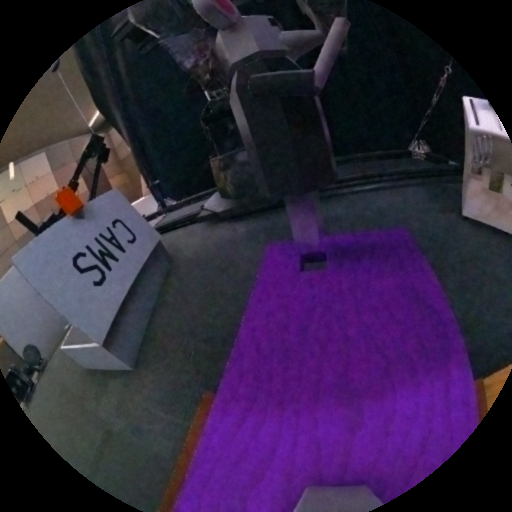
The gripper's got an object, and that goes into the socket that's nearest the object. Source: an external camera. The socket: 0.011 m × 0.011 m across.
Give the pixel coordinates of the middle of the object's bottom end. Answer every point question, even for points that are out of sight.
(311, 244)

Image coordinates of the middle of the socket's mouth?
(314, 260)

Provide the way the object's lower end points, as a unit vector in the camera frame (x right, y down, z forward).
[0.29, 0.82, 0.49]

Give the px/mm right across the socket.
2.3

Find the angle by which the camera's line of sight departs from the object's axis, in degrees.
60 degrees

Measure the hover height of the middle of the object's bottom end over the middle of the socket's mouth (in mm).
9 mm

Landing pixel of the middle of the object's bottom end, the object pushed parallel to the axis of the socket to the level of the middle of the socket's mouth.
(315, 262)

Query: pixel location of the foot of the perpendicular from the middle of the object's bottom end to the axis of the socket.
(311, 242)

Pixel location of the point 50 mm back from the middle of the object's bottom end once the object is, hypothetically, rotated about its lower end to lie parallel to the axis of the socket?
(276, 110)

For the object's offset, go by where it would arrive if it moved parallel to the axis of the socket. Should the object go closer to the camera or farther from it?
Farther

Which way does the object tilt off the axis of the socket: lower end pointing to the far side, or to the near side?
near side

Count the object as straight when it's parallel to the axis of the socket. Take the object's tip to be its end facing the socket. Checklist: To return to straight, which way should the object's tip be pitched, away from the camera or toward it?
The tip should be pitched 4° away from the camera.

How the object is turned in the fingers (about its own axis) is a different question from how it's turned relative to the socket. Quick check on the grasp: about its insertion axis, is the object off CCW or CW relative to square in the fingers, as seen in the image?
CW

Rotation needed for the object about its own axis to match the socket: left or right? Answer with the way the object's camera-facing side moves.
right

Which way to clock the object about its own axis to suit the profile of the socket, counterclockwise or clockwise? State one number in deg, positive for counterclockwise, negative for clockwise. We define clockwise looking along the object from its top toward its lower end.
12
